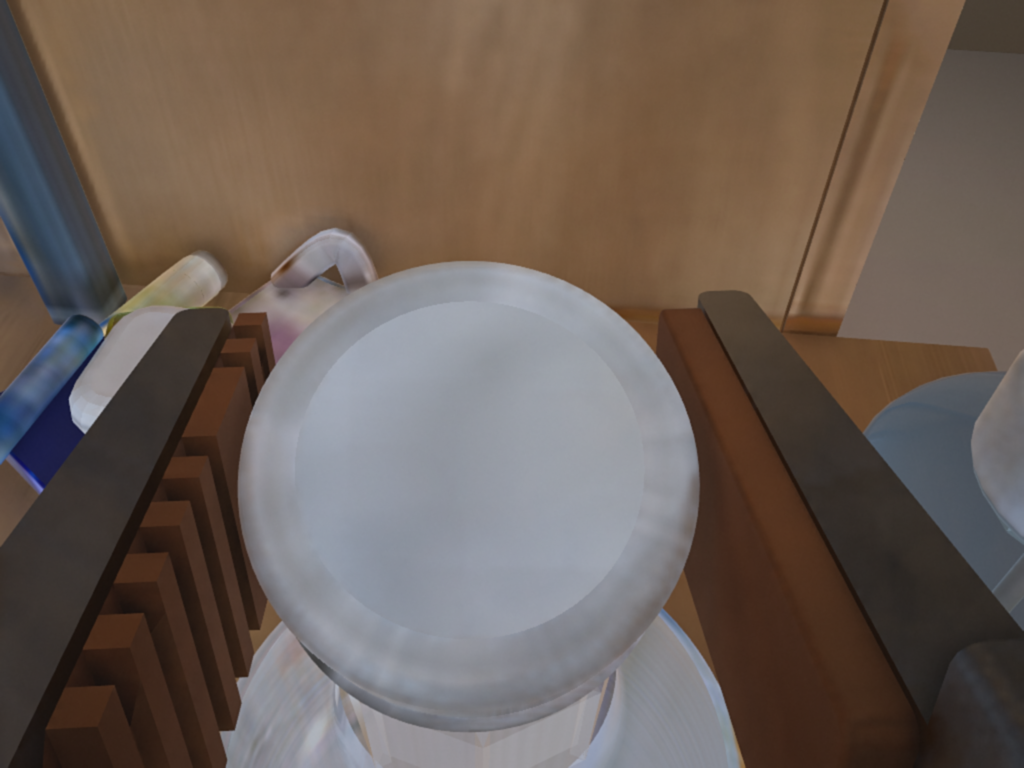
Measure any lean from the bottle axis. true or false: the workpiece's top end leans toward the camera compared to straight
true
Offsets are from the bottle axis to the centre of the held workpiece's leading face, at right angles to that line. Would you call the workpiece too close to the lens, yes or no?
No
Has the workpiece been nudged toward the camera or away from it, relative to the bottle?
Away from it
